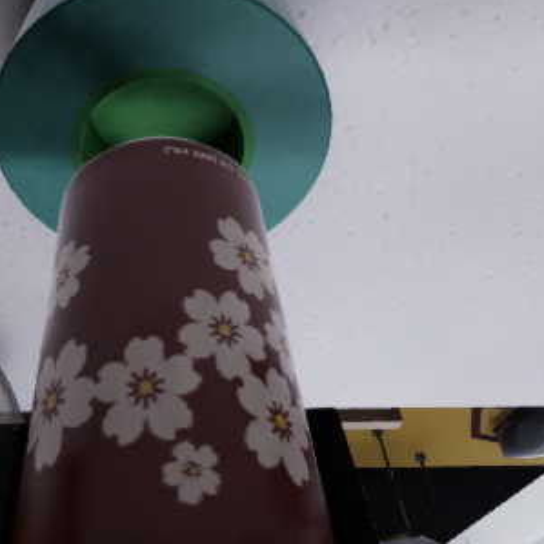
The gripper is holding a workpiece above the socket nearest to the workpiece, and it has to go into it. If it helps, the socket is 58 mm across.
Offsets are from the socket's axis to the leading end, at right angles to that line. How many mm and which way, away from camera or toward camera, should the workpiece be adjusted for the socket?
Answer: 6 mm away from the camera.

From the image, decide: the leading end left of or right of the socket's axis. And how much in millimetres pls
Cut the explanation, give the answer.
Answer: 1 mm left

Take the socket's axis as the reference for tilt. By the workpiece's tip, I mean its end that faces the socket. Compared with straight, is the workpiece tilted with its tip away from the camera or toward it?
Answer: It's tilted with its tip toward the camera.

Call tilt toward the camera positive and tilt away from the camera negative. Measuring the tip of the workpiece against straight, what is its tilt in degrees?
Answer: +5.4°

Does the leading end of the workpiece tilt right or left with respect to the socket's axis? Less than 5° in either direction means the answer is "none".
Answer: none

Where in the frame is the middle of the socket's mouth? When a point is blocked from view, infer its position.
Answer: (162, 153)

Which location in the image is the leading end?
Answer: (160, 194)

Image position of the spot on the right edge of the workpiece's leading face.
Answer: (237, 192)

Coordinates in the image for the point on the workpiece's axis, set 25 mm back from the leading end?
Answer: (162, 260)

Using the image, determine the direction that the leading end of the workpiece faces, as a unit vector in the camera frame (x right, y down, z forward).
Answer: [-0.04, -0.75, 0.66]

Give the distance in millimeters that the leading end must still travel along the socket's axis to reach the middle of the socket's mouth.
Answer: 29 mm

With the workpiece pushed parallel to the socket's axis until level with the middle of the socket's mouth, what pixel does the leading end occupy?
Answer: (159, 139)

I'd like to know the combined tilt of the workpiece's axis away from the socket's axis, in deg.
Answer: 5.6
